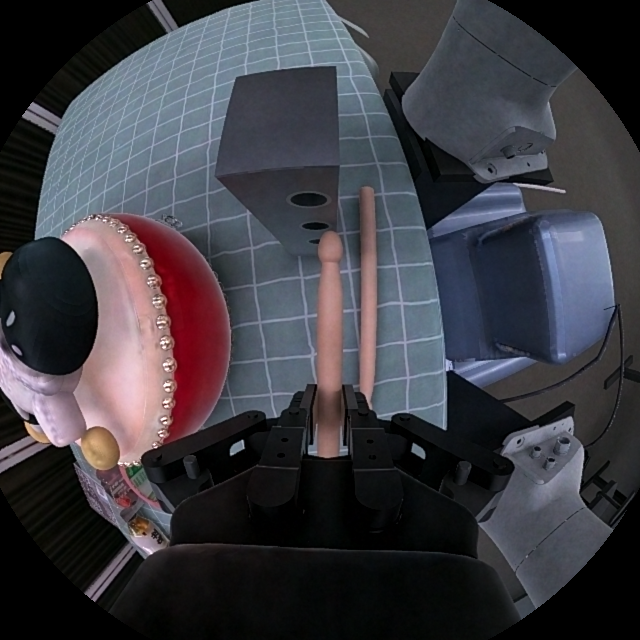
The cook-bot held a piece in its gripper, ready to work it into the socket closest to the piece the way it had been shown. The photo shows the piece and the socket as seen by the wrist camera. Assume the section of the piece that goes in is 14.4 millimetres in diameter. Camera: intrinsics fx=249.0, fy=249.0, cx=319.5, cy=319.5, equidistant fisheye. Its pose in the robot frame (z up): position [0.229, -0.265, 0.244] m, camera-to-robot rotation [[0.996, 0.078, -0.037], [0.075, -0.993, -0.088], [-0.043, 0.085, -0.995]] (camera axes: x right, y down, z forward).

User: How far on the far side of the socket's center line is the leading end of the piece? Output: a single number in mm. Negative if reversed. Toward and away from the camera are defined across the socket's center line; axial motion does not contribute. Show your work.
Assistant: Leading end at (330,231), socket at (315,226)
Gap along the axis ≈ 3.6 mm
Pushed straight in, it lands at (330,225)
Its miss has a component of 1.1 px to the near side
Scale that way ≈ 0.49 px/mm
Offset = 1.1 / 0.49 = 2.2 mm
=> -2.2

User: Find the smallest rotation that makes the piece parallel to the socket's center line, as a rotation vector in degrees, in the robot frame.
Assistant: [-2, 0, 0]

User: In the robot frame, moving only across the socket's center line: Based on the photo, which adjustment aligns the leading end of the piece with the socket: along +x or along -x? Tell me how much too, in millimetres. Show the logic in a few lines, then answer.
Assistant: Move right ≈ -8.6 mm, along [1.00, 0.07, -0.03]
Move to the far side ≈ 2.3 mm, along [-0.03, 0.00, -1.00]
x: -8.6 × 1.0 + 2.3 × -0.03 = -8.7 mm
=> 8.7 mm -x

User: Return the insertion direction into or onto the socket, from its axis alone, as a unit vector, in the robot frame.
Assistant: [-0.07, 1.00, 0.00]

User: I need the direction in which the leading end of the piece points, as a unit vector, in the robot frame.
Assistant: [-0.07, 1.00, 0.04]

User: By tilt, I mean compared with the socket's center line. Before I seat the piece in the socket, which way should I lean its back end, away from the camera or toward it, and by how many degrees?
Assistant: Toward the camera, by 2 degrees.
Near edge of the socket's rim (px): (315,222)
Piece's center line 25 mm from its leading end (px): (330,274)
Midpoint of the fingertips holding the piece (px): (329,403)
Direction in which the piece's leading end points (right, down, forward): [0.00, -0.99, -0.12]
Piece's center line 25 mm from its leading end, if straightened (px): (330,274)
